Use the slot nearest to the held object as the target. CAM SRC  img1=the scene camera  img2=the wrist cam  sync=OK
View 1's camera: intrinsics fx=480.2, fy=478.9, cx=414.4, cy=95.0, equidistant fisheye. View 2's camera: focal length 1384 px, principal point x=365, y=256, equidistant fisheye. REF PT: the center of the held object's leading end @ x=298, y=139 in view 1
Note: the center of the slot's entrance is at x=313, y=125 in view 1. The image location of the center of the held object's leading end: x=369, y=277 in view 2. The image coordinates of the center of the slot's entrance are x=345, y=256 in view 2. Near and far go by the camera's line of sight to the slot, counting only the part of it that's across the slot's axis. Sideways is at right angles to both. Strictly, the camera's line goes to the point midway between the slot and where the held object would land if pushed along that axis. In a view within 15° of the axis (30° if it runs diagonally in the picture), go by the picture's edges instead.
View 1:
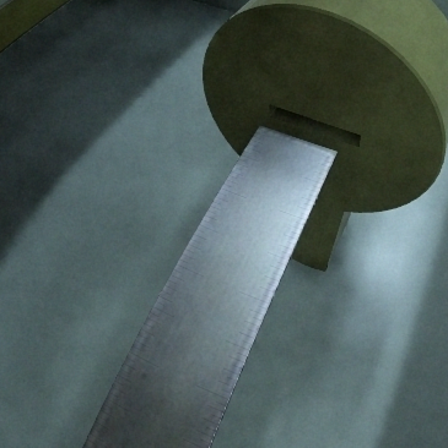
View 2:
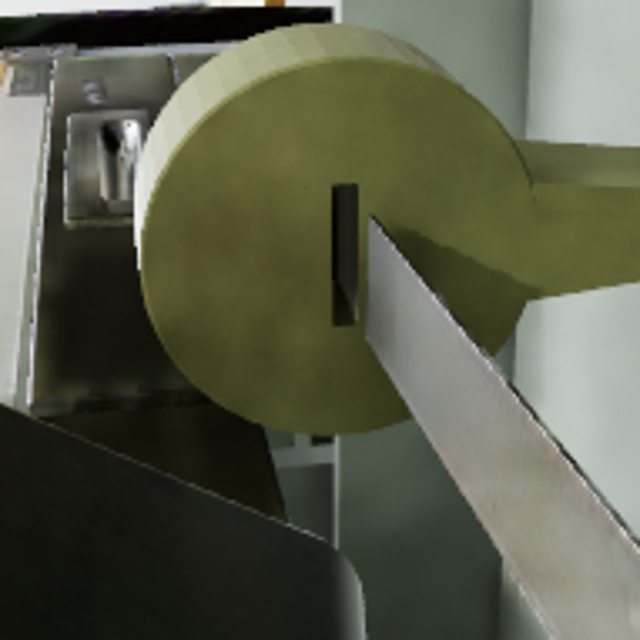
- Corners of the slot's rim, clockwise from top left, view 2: x=331, y=184, x=358, y=183, x=358, y=325, x=332, y=326
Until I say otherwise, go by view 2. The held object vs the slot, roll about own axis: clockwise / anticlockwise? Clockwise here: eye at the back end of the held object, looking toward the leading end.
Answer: Clockwise
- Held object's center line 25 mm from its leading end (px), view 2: x=402, y=324
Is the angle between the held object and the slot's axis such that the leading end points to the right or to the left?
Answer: Left
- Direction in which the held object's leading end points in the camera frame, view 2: [-0.23, -0.32, 0.92]
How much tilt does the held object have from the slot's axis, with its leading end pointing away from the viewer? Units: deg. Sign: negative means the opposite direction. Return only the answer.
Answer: 1
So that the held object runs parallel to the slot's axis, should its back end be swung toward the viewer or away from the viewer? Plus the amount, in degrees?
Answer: 1° away
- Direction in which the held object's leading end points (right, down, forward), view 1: [0.22, -0.63, 0.74]
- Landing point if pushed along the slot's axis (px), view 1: x=302, y=131
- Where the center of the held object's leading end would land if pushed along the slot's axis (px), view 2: x=366, y=271
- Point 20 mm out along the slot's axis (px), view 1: x=284, y=172
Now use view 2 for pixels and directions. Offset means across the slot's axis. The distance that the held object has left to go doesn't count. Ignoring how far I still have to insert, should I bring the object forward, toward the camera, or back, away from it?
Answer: I should bring it forward.
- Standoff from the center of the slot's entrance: 3.4 mm
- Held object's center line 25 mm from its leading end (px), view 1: x=263, y=203
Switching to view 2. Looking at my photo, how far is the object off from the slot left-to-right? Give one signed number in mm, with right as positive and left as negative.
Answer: +2.4 mm
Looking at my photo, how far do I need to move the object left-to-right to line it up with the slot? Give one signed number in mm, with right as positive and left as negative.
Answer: -2.4 mm
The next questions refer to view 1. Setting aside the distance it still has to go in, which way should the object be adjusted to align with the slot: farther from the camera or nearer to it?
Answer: Nearer
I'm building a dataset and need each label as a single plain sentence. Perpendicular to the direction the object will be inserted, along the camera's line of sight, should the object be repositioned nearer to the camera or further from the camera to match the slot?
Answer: It should be repositioned nearer to the camera.
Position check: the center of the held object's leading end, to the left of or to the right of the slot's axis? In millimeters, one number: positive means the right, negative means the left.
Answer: -1.7
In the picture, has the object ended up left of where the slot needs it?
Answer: Yes
